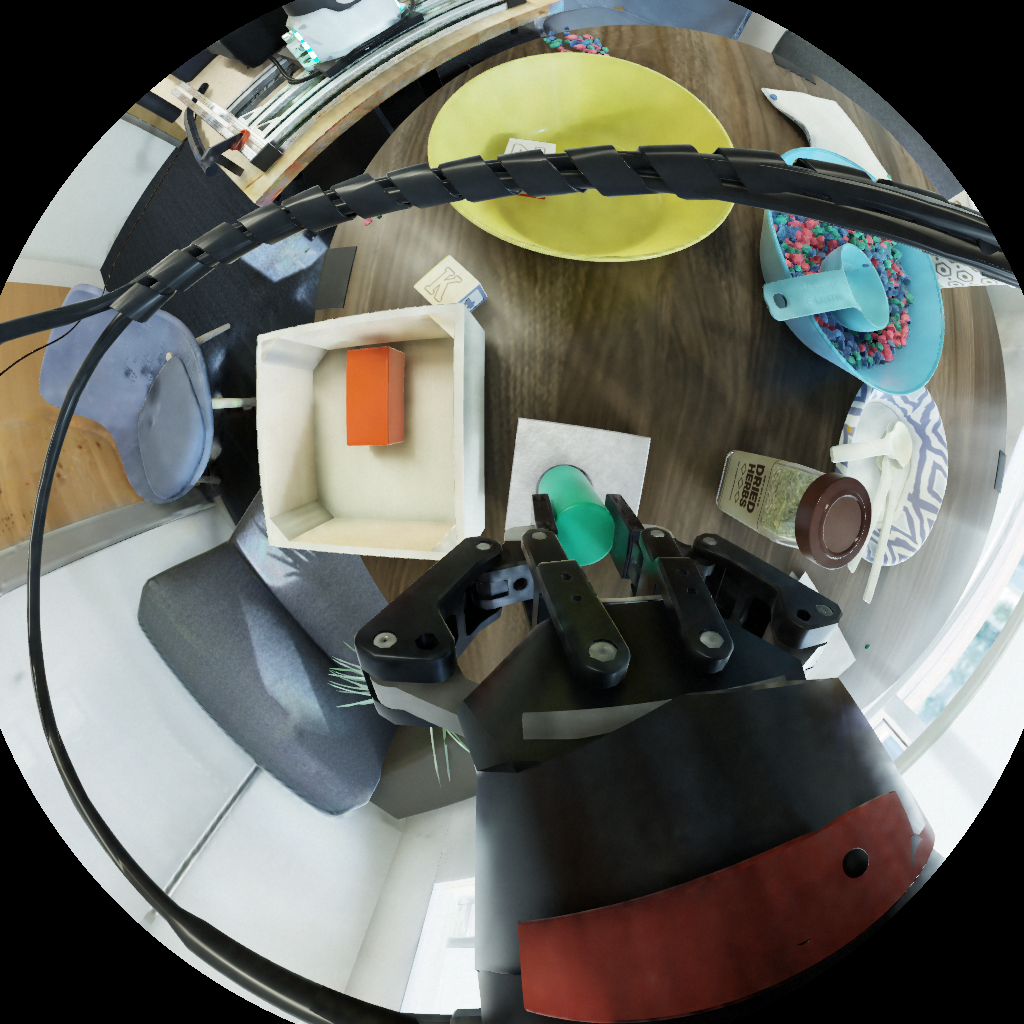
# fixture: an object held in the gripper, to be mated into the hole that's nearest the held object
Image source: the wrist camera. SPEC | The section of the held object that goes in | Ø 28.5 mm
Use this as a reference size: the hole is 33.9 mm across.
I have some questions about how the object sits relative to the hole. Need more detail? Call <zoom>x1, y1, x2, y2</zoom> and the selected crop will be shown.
<zoom>480, 410, 630, 560</zoom>
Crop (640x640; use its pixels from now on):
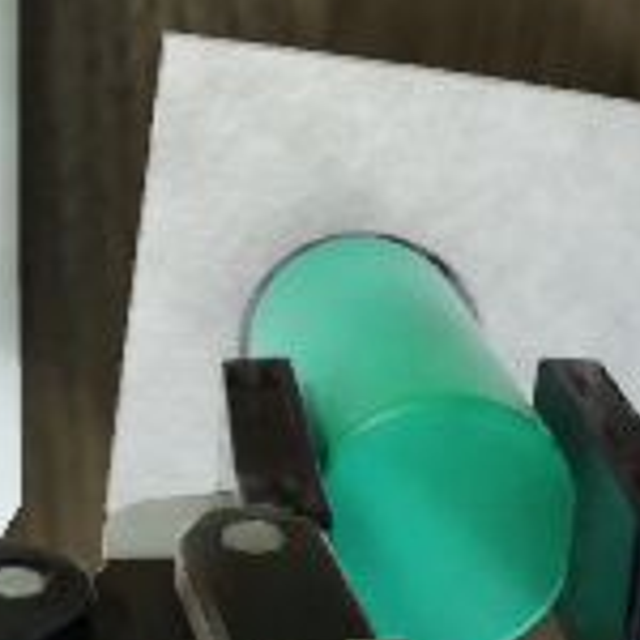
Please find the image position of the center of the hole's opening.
(362, 360)
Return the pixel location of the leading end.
(358, 342)
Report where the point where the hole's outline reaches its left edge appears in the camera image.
(232, 357)
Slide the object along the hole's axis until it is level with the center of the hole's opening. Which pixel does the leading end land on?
(357, 339)
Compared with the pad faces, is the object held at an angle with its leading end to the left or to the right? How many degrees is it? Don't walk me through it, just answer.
2° right
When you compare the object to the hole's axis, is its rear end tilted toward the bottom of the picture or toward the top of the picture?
Down
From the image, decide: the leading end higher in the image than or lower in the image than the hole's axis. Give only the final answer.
Higher
